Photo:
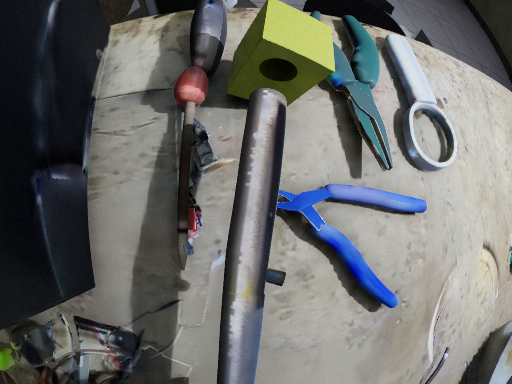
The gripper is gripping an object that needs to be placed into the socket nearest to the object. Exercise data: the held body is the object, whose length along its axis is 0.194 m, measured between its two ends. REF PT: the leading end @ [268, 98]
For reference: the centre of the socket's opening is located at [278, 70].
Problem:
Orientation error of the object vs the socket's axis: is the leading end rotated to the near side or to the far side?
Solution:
Far side
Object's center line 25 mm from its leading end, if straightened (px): [262, 146]
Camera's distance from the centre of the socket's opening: 12.6 cm
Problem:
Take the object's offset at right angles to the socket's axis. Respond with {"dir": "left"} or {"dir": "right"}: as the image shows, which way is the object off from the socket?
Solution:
{"dir": "left"}
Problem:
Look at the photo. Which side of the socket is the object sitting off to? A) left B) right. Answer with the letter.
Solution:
A
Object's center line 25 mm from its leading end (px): [262, 144]
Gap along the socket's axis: 18.9 mm
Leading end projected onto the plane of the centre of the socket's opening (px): [271, 69]
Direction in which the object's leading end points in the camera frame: [0.11, -0.97, 0.21]
